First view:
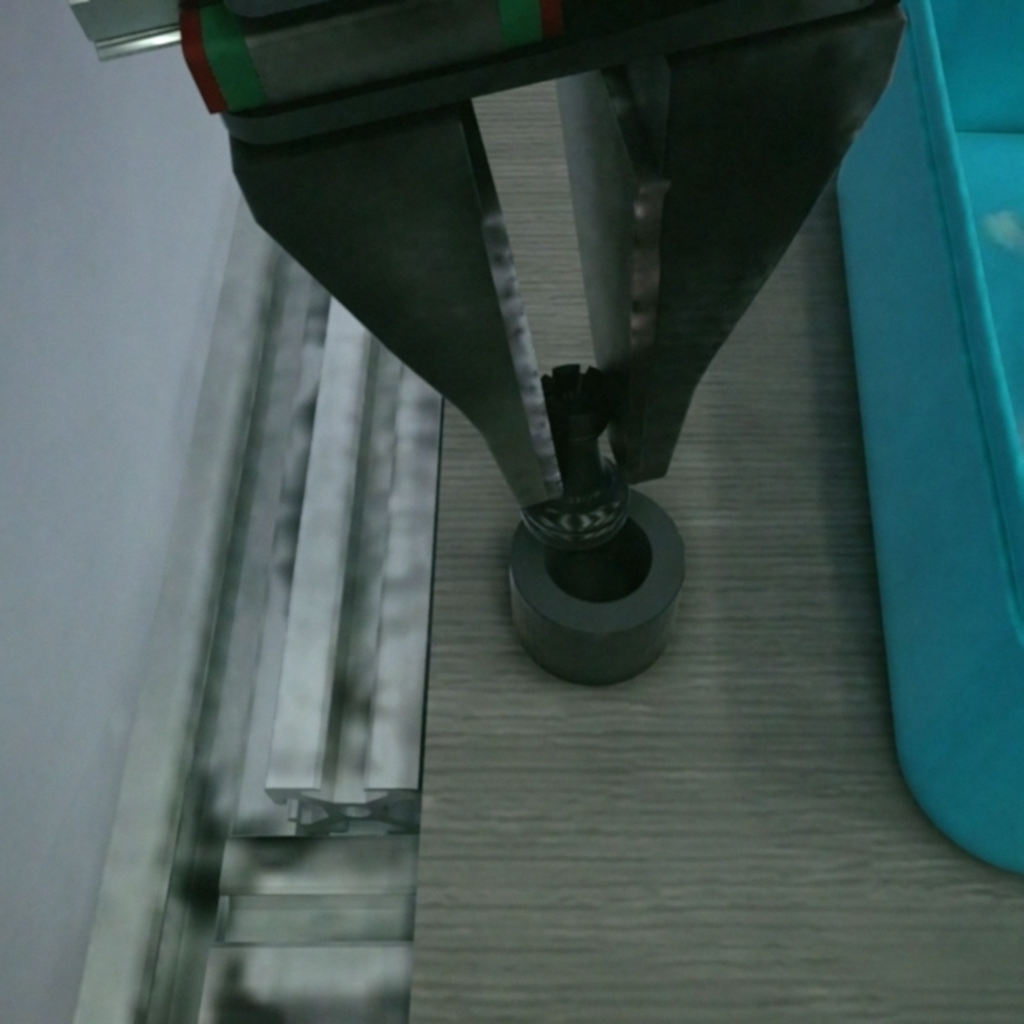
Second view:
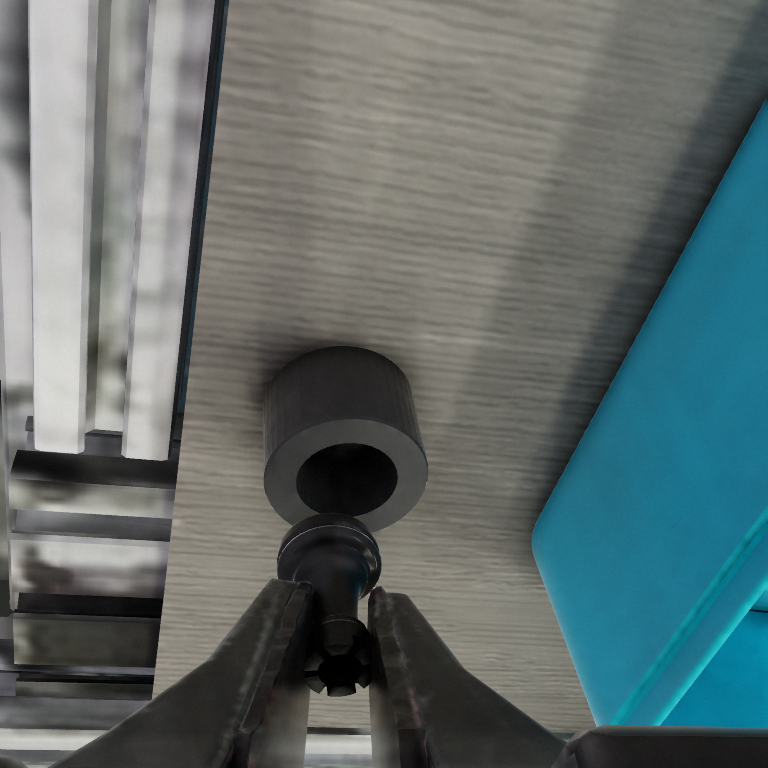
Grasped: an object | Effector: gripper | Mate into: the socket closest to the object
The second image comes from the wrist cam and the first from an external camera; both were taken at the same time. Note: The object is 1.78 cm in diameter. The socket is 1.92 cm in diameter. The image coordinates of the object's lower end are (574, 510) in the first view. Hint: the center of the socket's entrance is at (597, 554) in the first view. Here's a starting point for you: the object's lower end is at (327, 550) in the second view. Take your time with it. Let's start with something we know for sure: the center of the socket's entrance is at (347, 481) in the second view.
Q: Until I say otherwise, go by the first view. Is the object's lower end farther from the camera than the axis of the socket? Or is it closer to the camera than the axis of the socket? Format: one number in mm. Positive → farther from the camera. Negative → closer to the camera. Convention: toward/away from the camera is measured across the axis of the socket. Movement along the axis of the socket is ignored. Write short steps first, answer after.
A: The first view: leading end at (574, 510), socket at (597, 554)
The second view: leading end at (327, 550), socket at (347, 481)
Let g be the gap along the axis, d the offset away from the first view's camera, and s the offset to the right in the first view
s ≈ -4.4 mm
In the first view it looks 6.8 mm out along the axis: 0.5 g + 0.87 d + 0.02 s = 6.8
In the second view it looks 11.5 mm out along the axis: 0.69 g - 0.68 d + 0.24 s = 11.5
Solving: g = 16.6 mm, d = -1.6 mm
Answer: -1.6

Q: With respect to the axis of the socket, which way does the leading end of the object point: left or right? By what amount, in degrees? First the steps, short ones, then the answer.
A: Leading end at (574, 510)
20 mm back along its center line: (574, 424)
If it were straight, that would be at (577, 438)
The difference has a component of 3.7 px left
At about 6.73 px/mm, that's 3.7 / 6.73 = 0.5 mm
Its tail end leans asin(0.5 / 20) = 1° that way, so its leading end points right
Answer: 1° right

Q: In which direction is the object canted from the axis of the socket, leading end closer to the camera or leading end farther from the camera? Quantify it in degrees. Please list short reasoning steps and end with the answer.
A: If it were straight, the object would be seen about 32° from end-on
It's seen about 40° from end-on
Its tail end leans 40 - 32 = 8° farther from the camera, so its leading end points closer to the camera
Answer: 8° closer
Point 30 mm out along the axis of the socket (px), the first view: (605, 456)
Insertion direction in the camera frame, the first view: [0.03, 0.53, 0.85]
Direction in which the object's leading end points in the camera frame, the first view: [0.04, 0.64, 0.76]
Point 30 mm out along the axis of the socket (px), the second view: (361, 610)
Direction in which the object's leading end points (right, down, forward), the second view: [-0.12, -0.49, 0.86]
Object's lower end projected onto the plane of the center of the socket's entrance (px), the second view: (322, 484)
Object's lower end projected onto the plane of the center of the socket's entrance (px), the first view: (572, 560)
